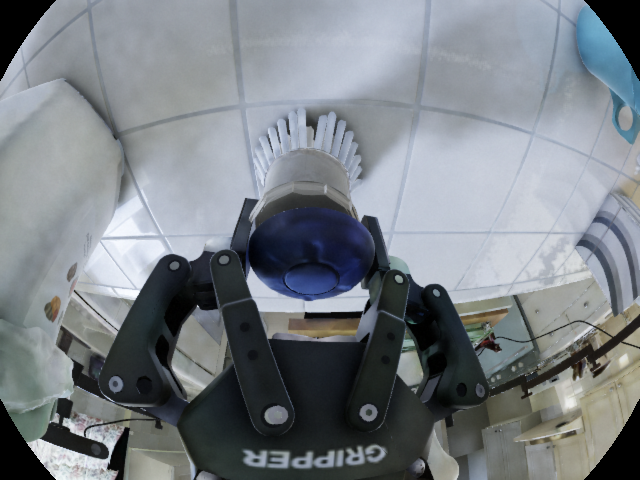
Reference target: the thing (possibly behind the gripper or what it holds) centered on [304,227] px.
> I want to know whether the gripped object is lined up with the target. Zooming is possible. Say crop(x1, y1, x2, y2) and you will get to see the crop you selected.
crop(200, 110, 430, 340)
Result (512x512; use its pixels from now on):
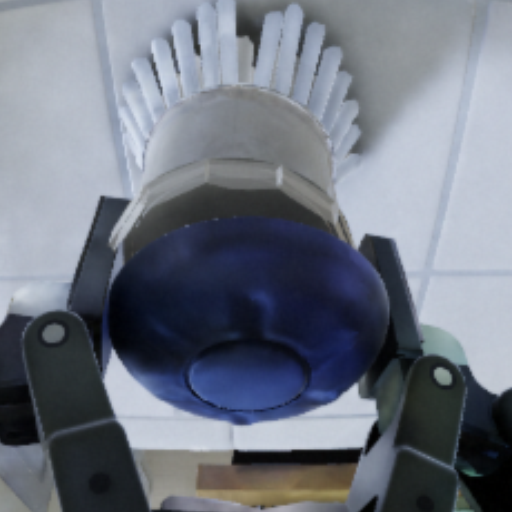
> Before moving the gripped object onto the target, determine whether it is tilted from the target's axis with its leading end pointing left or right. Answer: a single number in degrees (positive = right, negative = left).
-1
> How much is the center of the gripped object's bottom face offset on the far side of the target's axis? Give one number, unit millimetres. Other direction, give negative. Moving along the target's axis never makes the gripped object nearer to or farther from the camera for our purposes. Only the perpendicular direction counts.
+7.4
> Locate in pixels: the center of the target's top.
(233, 260)
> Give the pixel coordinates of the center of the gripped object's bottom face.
(247, 325)
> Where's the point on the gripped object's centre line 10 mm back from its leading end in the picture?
(247, 363)
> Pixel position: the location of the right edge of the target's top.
(352, 265)
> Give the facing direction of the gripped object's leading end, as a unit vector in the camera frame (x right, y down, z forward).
[-0.03, -0.71, 0.70]
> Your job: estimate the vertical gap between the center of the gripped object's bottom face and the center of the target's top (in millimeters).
11.8
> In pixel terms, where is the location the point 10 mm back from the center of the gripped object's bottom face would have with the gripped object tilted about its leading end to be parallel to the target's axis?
(247, 362)
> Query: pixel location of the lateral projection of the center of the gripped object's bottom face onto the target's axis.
(231, 300)
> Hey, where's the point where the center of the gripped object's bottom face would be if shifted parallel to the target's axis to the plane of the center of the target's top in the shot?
(248, 285)
